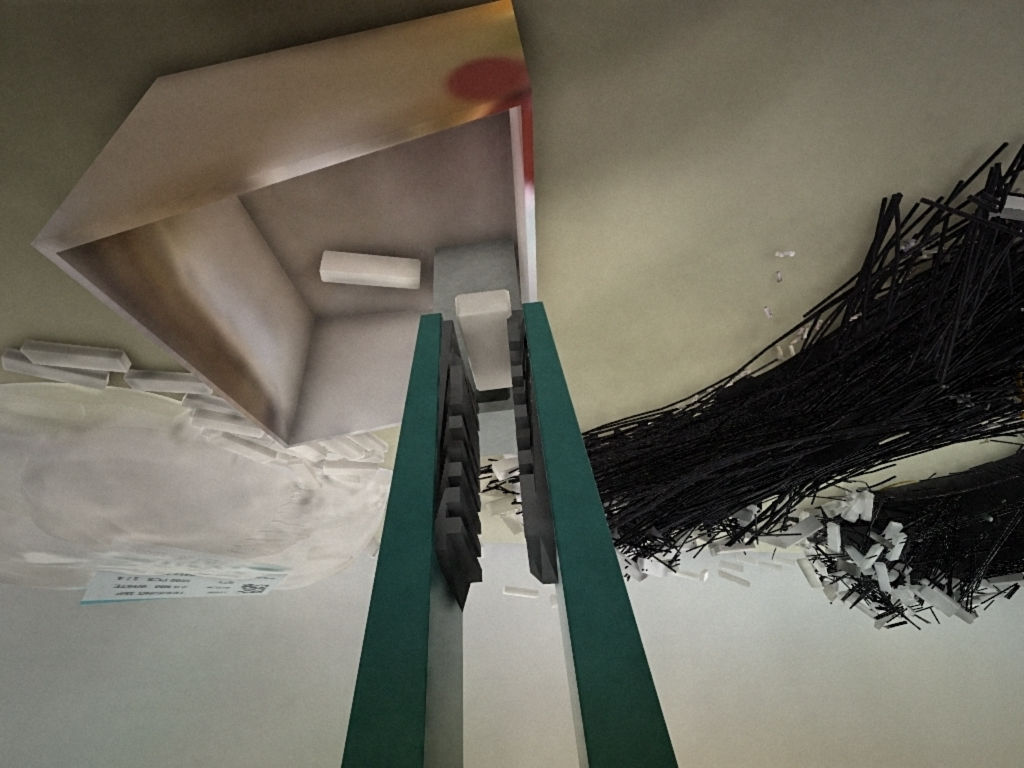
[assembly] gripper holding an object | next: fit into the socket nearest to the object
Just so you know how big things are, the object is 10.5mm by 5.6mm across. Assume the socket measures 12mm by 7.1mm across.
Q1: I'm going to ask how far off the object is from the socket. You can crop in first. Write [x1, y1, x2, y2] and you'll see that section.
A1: [400, 220, 610, 430]
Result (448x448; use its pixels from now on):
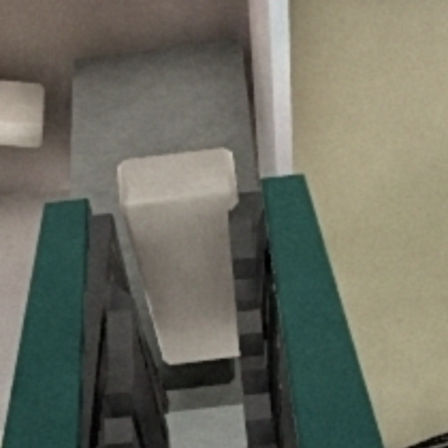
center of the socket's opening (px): (187, 364)
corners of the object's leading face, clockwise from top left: (161, 326), (247, 315), (253, 357), (165, 368)
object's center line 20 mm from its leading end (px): (190, 249)
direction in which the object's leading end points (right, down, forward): [0.05, 0.45, 0.89]
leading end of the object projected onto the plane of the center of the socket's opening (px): (213, 373)
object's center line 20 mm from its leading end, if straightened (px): (184, 235)

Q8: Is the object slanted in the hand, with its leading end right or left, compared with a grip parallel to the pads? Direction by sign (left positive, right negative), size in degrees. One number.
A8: 0

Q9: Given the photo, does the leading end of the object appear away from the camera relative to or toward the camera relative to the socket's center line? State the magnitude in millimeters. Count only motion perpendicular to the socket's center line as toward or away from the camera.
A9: toward, 2 mm

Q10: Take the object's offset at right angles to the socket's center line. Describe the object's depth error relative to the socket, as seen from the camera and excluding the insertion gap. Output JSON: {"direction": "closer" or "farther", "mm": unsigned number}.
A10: {"direction": "closer", "mm": 2}

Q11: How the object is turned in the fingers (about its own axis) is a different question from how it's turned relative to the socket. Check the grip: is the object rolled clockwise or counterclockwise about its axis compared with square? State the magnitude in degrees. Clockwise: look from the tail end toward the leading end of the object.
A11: counterclockwise, 1°

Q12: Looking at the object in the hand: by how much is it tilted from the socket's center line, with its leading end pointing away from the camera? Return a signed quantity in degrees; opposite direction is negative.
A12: 5

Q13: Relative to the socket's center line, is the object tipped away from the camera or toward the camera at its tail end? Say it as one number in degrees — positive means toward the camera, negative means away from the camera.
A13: 5
